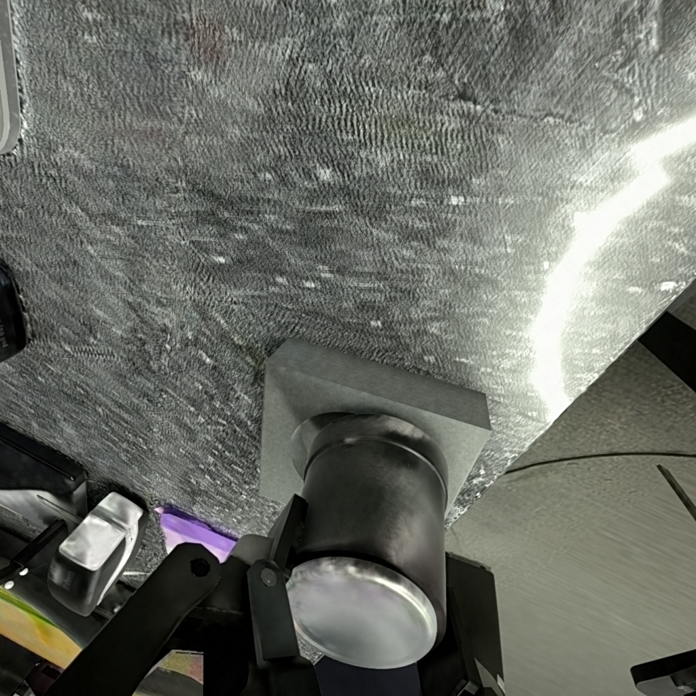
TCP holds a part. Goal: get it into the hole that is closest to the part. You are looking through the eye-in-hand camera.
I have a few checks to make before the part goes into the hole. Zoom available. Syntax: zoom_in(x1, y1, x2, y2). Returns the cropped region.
zoom_in(240, 300, 630, 690)
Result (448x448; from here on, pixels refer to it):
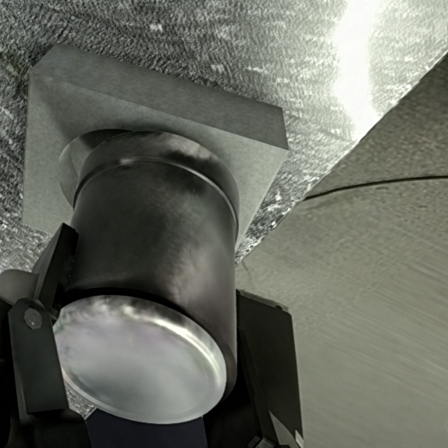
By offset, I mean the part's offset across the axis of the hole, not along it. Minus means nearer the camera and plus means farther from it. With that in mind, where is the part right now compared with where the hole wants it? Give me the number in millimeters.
-13.2 mm
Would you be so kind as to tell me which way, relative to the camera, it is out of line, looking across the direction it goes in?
Toward the camera
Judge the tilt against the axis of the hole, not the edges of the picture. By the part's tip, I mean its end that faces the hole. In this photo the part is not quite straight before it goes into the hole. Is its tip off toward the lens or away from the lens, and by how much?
Away from the lens, 5.6°
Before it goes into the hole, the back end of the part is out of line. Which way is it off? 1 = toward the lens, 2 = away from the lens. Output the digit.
1
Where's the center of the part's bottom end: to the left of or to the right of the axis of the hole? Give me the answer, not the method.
Right
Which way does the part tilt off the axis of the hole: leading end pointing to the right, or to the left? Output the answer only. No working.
Left
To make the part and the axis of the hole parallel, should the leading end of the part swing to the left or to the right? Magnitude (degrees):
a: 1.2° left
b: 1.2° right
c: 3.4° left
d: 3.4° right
d
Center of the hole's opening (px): (129, 190)
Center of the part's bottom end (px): (156, 197)
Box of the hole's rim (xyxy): [57, 129, 208, 244]
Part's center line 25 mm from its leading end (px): (149, 240)
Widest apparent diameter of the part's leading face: 163 px
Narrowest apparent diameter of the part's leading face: 123 px
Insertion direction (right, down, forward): [0.26, -0.45, 0.85]
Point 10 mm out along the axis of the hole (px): (124, 206)
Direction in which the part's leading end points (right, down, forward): [0.19, -0.38, 0.90]
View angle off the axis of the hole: 48.9°
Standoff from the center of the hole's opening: 10.0 mm
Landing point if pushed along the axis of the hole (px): (159, 181)
